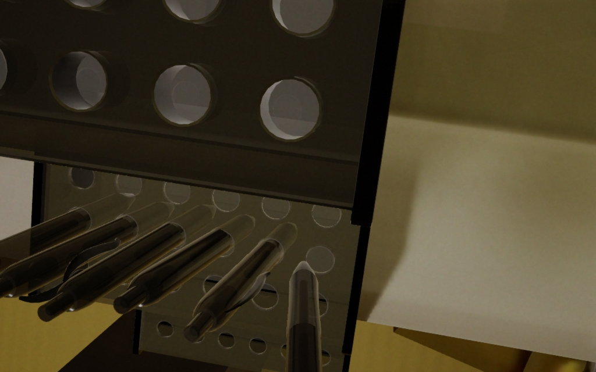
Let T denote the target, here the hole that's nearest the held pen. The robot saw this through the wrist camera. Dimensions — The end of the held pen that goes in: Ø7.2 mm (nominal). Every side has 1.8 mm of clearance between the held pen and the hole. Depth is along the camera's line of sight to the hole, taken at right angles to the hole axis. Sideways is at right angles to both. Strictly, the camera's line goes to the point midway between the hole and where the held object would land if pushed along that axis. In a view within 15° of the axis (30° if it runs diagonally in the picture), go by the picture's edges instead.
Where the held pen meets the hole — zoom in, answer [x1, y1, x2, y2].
[260, 210, 370, 320]
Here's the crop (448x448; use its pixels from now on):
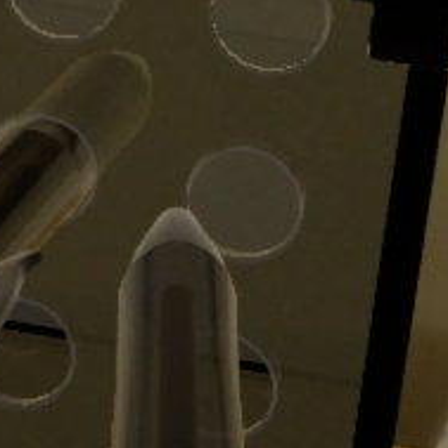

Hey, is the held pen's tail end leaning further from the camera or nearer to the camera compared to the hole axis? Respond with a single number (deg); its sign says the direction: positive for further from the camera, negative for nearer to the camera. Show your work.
Leading end at x=176, y=221
30 mm back along its center line: x=177, y=366
If it were straight, that would be at x=131, y=318
The difference has a component of 28.0 px further from the camera
At about 11.14 px/mm, that's 28.0 / 11.14 = 2.5 mm
Its tail end leans asin(2.5 / 30) = 5° that way, so its leading end points nearer to the camera
Answer: 5

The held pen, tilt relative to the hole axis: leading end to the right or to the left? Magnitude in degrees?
10 degrees left

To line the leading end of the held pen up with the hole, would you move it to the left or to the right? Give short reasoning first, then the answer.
Leading end at x=176, y=221, hole at x=243, y=205
Gap along the axis ≈ 6.3 mm
Pushed straight in, it lands at x=185, y=203
Its miss has a component of 53.8 px to the left
Scale that way ≈ 10.21 px/mm
Offset = 53.8 / 10.21 = 5.3 mm
Answer: right

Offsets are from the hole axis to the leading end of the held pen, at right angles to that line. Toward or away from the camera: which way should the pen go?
Toward the camera

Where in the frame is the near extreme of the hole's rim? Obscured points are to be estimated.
x=264, y=155

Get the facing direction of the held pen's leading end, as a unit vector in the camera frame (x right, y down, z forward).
[0.01, -0.30, 0.95]
